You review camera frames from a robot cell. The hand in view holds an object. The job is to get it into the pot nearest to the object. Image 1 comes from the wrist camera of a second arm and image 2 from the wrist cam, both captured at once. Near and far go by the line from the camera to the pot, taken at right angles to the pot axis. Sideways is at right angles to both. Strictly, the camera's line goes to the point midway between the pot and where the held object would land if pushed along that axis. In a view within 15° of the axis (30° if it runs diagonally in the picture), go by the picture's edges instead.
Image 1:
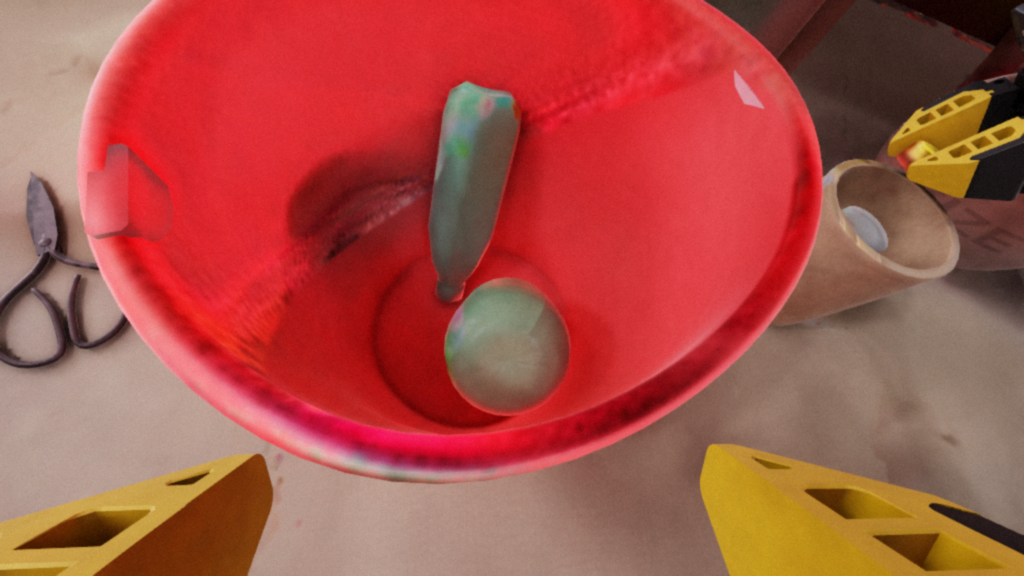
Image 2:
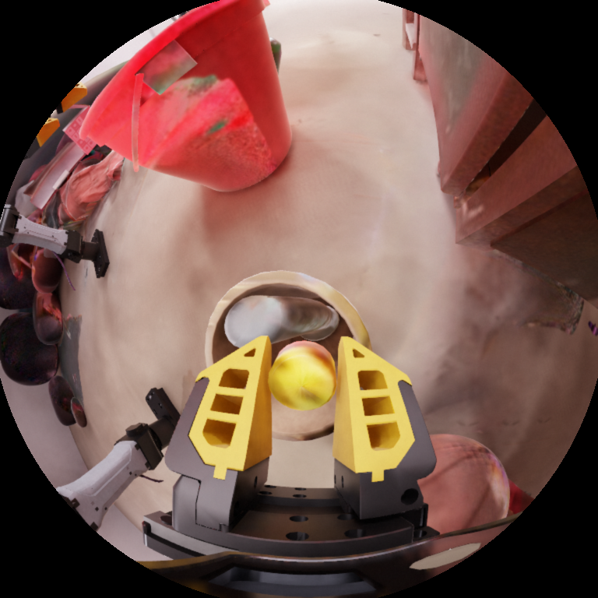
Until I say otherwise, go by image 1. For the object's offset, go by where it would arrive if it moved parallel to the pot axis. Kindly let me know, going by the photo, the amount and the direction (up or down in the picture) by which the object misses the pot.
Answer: Up, 27.0 mm
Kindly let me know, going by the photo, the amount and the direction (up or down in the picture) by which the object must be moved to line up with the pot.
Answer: Down, 27.0 mm
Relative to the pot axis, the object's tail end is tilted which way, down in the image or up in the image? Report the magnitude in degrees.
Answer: up, 2°
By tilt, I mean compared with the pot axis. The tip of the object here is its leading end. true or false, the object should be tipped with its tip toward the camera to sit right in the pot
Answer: false
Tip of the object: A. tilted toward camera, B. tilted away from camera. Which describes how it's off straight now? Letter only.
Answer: A
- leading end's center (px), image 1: [911, 167]
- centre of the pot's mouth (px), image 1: [894, 214]
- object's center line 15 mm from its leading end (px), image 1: [931, 153]
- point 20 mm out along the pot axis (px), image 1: [918, 200]
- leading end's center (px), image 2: [304, 368]
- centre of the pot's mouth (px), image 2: [276, 366]
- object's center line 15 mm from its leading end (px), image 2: [301, 384]
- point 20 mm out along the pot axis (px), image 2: [263, 375]
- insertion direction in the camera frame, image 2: [0.28, 0.00, 0.96]
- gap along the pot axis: 28.6 mm
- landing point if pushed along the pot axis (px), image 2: [316, 354]
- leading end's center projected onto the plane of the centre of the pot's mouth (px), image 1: [878, 187]
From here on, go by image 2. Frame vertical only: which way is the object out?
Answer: Toward the top
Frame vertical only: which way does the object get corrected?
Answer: Toward the bottom
